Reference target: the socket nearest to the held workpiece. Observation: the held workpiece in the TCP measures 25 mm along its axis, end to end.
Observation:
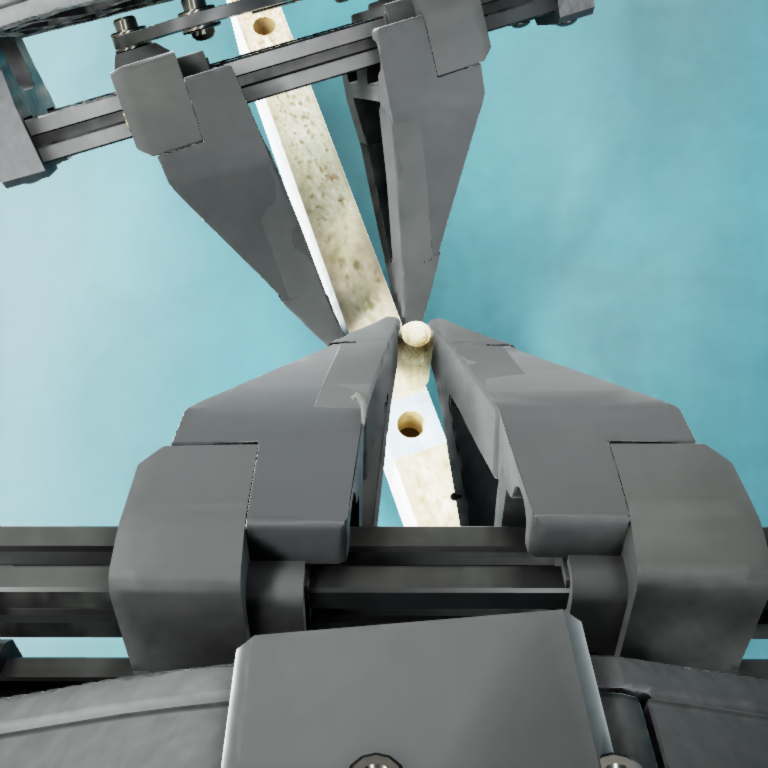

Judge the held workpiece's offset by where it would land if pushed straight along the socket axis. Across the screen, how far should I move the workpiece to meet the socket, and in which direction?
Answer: 0.7 mm to the right
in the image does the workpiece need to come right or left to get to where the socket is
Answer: right
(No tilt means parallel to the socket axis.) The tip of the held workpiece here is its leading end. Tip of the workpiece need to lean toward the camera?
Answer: No
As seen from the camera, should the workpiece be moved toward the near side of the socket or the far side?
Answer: near
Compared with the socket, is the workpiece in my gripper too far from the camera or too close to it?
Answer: It's too far from the camera.
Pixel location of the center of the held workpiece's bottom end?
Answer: x=412, y=378
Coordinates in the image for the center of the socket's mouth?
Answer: x=410, y=424
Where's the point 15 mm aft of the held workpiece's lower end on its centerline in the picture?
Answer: x=414, y=353
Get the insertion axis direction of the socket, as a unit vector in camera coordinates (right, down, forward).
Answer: [0.01, 0.33, 0.94]
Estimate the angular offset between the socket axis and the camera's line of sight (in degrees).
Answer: 16°
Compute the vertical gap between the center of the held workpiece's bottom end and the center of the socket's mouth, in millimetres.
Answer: 32.4 mm
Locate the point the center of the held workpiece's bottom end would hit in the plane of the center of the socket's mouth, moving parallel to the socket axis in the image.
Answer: x=409, y=416
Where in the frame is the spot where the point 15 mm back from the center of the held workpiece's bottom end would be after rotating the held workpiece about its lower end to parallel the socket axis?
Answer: x=414, y=357
